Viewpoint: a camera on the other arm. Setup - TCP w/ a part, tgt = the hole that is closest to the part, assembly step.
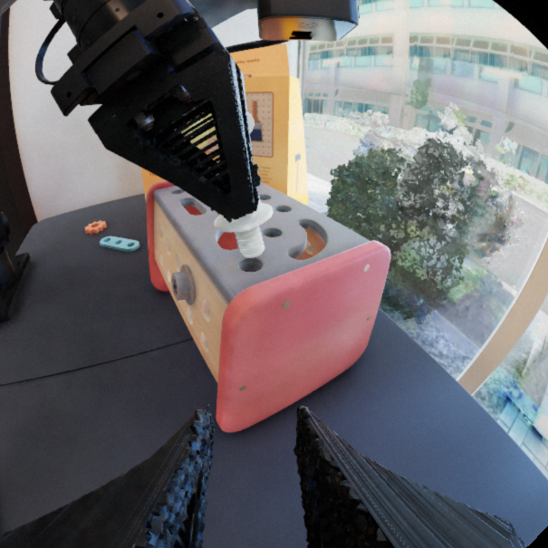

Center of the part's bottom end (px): [253, 252]
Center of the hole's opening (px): [250, 264]
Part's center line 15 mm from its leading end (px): [247, 231]
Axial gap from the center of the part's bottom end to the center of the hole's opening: 10.4 mm
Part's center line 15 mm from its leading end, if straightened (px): [254, 230]
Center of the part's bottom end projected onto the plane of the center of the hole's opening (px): [253, 267]
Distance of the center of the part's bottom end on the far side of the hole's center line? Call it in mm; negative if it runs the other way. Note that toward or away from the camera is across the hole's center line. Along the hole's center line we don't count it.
-2.8
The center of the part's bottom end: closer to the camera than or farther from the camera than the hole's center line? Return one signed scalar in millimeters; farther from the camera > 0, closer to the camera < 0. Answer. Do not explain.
-2.8
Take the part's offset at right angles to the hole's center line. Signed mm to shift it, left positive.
2.0 mm
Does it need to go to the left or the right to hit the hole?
left
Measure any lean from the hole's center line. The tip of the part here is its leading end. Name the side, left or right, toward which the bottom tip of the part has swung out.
right
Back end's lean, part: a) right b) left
b
